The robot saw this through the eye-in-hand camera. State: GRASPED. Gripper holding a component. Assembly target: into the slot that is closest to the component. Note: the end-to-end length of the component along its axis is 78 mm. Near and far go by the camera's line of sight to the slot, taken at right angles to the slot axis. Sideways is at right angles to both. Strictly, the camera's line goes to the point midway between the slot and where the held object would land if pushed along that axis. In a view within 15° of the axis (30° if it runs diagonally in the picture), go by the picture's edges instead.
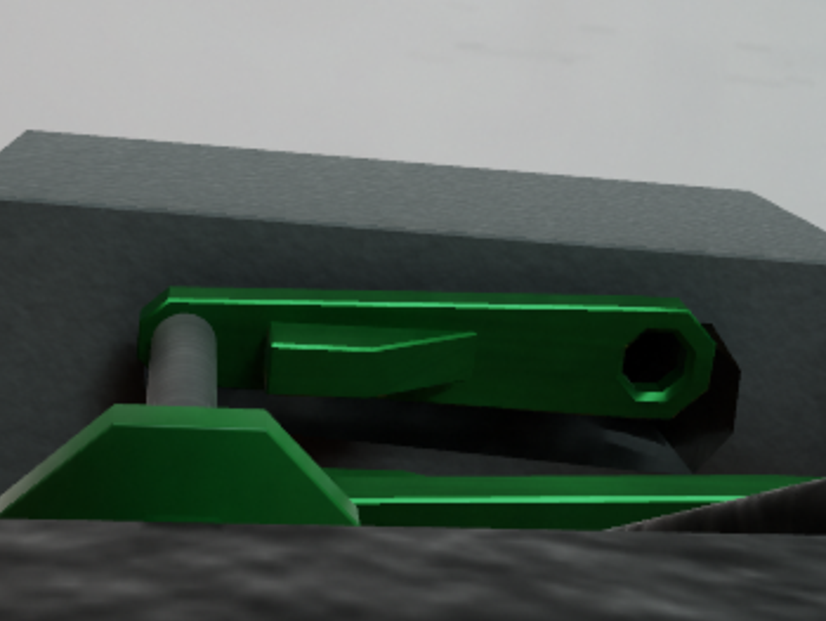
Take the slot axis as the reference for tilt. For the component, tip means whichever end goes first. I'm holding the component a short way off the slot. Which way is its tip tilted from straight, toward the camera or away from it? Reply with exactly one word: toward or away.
toward
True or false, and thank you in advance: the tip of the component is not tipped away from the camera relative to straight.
True
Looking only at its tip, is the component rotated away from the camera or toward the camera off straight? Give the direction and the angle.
Toward the camera, 8.2°
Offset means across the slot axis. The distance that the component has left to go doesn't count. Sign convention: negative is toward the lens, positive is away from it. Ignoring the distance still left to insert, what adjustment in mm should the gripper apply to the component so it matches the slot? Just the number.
6.9
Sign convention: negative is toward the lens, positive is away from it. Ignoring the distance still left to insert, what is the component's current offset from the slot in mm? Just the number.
-6.9
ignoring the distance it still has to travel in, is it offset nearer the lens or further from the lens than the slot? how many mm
nearer the lens, 6.9 mm
